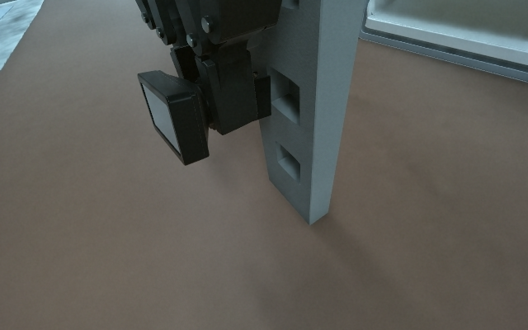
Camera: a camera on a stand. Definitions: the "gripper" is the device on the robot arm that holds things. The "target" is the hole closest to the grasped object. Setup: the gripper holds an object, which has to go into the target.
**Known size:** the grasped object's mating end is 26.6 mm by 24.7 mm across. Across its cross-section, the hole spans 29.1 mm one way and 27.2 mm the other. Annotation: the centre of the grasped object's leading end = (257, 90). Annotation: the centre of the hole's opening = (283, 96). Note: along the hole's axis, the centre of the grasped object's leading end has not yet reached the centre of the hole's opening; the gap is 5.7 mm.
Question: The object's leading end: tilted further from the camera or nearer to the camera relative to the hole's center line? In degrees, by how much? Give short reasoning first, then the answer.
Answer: If it were straight, the object would be seen about 67° from end-on
It's seen about 58° from end-on
Its tail end leans 67 - 58 = 9° nearer to the camera, so its leading end points further from the camera
Final answer: further, 9°

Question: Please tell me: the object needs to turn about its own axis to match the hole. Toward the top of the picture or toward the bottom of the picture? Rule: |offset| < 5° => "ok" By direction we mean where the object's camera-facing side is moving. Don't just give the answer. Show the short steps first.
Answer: Across its leading end, its midline runs from (256, 70) to (258, 108)
Matched to the hole, that would run from (258, 71) to (256, 107)
So it's rolled about 11° toward the top of the picture
Final answer: down

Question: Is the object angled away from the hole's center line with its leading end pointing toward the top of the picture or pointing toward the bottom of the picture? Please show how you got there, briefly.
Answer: Leading end at (257, 90)
50 mm back along its center line: (176, 112)
If it were straight, that would be at (181, 128)
The difference has a component of 15.2 px toward the top of the picture
At about 1.99 px/mm, that's 15.2 / 1.99 = 7.6 mm
Its tail end leans asin(7.6 / 50) = 9° that way, so its leading end points toward the bottom of the picture
Final answer: down

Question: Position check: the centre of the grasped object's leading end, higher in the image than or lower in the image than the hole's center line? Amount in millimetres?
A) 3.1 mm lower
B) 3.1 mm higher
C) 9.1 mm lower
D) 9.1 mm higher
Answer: D

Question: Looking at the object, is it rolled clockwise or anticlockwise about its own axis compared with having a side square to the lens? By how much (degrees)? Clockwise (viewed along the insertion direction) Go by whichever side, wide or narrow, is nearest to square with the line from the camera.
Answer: clockwise, 21°

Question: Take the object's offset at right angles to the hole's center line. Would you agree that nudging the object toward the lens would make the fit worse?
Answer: No

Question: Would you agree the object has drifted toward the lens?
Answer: No
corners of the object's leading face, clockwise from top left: (244, 66), (270, 75), (271, 115), (247, 103)
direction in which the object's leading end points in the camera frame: [0.81, -0.36, 0.46]
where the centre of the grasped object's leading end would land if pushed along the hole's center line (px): (265, 86)
